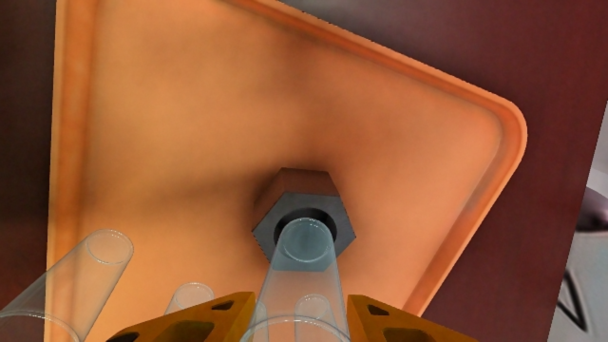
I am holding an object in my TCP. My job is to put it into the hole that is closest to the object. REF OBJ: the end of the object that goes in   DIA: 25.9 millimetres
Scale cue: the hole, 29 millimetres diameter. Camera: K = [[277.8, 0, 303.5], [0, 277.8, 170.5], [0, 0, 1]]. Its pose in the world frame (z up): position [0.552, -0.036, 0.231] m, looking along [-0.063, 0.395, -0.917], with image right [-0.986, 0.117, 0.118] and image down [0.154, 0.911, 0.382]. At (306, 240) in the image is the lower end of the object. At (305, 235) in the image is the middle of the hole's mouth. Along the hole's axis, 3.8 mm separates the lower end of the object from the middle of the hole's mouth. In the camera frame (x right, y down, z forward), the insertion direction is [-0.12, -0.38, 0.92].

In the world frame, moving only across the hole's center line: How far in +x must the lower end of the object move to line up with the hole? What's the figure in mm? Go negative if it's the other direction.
-0.2
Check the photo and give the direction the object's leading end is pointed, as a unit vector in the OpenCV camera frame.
[0.06, -0.35, 0.93]
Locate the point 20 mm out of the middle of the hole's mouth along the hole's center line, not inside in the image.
(311, 265)
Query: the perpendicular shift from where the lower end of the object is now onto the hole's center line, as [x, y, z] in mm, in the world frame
[-0.2, -0.1, 0.0]
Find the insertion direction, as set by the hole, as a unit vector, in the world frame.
[0.00, 0.00, -1.00]
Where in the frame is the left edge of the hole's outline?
(274, 242)
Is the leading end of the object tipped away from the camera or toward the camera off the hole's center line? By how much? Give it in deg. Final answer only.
Away, 3.7°
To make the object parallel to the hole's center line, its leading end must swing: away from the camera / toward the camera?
Toward
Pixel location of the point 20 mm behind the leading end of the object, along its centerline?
(303, 272)
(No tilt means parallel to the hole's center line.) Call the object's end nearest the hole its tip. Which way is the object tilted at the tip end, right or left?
Right
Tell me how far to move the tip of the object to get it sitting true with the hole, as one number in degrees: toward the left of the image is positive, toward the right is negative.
9.6°
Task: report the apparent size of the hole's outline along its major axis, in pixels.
64 px
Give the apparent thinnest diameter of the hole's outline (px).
53 px
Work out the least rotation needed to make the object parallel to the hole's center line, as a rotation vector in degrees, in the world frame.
[-3, -10, 0]
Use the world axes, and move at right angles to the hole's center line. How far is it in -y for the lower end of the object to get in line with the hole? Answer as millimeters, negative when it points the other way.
0.1
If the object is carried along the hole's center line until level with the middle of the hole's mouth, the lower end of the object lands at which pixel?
(305, 235)
